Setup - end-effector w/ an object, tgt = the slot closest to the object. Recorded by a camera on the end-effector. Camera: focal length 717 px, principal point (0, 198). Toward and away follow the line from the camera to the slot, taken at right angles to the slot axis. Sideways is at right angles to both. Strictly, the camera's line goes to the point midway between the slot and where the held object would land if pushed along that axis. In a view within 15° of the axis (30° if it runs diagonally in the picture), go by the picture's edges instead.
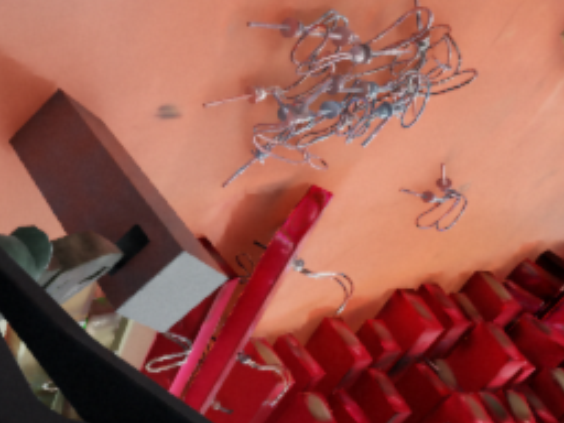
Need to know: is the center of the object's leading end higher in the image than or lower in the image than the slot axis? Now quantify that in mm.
lower, 4.2 mm
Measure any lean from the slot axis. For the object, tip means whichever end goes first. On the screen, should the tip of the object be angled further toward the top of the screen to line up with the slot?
No
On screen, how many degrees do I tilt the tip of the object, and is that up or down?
17°, down
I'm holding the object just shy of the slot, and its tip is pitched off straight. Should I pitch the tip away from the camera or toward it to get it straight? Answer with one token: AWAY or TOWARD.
TOWARD
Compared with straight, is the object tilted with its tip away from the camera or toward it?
It's tilted with its tip away from the camera.
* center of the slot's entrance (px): (124, 250)
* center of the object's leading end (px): (112, 257)
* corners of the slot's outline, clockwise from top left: (98, 258), (137, 222), (150, 241), (110, 277)
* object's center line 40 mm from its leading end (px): (54, 273)
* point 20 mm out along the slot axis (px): (91, 232)
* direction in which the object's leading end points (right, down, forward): [0.55, -0.05, 0.83]
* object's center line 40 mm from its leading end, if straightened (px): (41, 220)
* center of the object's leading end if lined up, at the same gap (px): (118, 246)
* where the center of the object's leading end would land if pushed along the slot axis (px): (118, 261)
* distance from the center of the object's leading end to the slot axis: 4.2 mm
